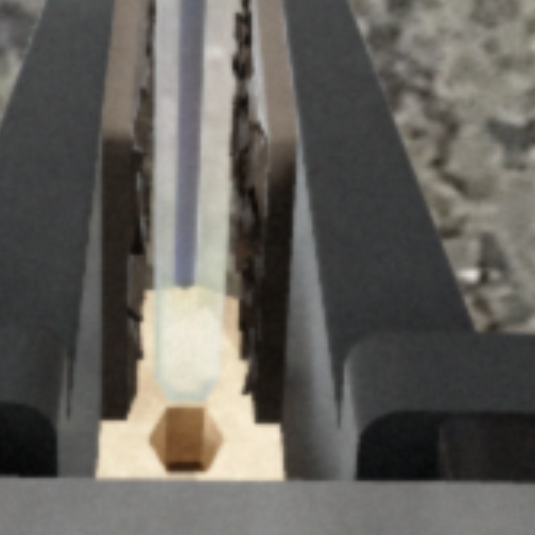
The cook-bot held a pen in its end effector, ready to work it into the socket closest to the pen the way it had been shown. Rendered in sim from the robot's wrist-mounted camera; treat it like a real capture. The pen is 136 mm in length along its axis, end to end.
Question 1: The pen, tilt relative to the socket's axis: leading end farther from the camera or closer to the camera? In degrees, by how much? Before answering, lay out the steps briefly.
If it were straight, the pen would be seen about 24° from end-on
It's seen about 33° from end-on
Its back end leans 33 - 24 = 9° farther from the camera, so its leading end points closer to the camera
Answer: 9° closer
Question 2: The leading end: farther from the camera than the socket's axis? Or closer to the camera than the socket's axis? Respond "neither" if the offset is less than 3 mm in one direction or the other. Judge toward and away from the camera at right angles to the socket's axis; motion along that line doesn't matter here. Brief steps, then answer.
Leading end at (187, 378), socket at (186, 439)
Gap along the axis ≈ 2.2 mm
Pushed straight in, it lands at (186, 385)
Its miss has a component of 53.7 px farther from the camera
Scale that way ≈ 7.92 px/mm
Offset = 53.7 / 7.92 = 6.8 mm
Answer: Farther
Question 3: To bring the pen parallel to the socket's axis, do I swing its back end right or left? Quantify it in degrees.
1° right
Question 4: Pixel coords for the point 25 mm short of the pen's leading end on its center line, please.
(190, 251)
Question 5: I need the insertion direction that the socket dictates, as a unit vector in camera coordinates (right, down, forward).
[-0.05, 0.61, 0.79]
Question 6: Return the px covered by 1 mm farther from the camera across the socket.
8.1
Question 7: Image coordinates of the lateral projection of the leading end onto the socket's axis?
(187, 432)
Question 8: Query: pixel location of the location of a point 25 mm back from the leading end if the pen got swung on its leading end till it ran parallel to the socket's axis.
(193, 283)
